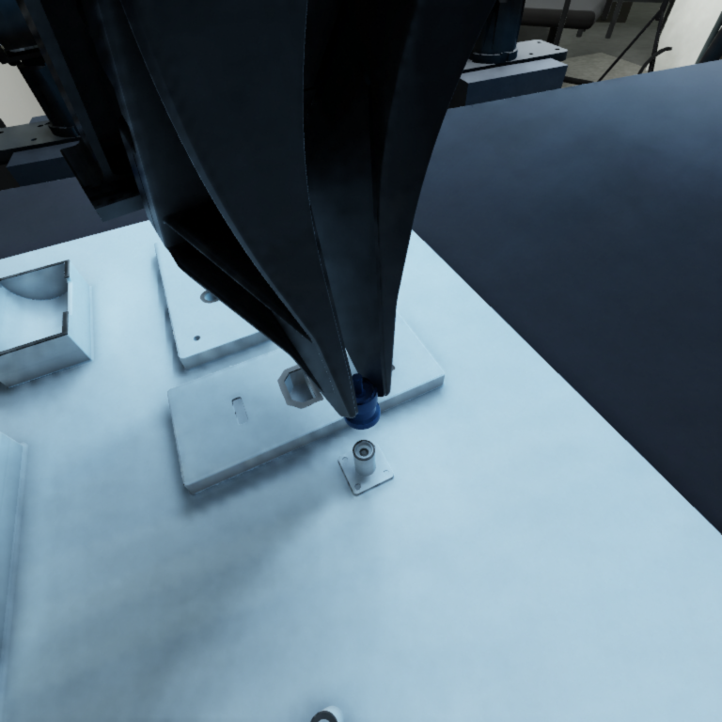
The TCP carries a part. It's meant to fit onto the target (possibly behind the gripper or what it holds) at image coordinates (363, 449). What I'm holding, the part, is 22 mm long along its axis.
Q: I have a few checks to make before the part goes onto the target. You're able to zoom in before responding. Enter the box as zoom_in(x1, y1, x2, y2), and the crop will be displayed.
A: zoom_in(300, 350, 430, 480)
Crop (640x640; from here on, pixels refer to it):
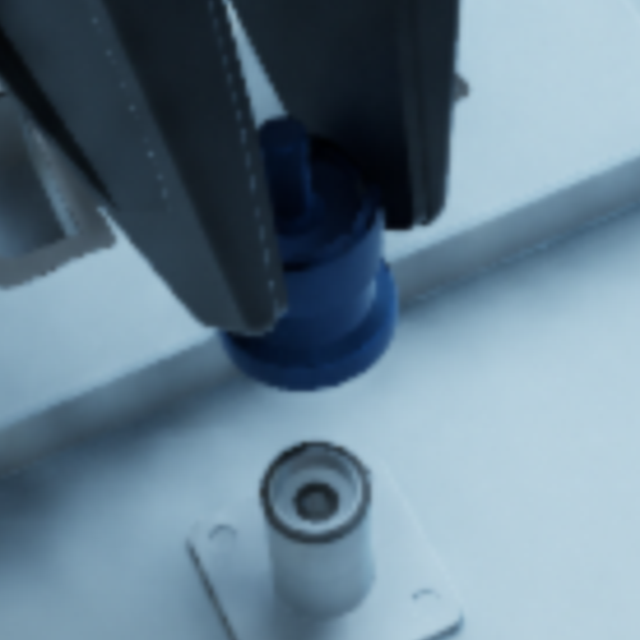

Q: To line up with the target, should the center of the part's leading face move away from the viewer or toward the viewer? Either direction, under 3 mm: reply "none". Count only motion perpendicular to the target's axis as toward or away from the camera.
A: Toward

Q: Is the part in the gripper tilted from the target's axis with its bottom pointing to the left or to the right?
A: Right

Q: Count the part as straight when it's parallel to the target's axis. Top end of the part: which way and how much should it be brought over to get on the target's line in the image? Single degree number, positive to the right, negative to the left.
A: 2°

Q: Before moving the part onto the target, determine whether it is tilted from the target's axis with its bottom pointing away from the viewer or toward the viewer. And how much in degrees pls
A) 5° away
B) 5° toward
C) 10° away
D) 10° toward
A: B

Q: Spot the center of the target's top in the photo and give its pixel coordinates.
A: (315, 489)

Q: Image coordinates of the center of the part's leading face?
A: (307, 319)

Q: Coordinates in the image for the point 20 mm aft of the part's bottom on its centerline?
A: (282, 147)

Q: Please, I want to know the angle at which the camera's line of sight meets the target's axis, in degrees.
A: 26°

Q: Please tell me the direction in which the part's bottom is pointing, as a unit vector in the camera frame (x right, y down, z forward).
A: [0.09, 0.69, 0.72]

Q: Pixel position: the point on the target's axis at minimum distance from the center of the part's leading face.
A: (311, 442)

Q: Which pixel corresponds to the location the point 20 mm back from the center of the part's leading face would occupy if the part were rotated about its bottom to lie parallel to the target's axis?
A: (294, 166)
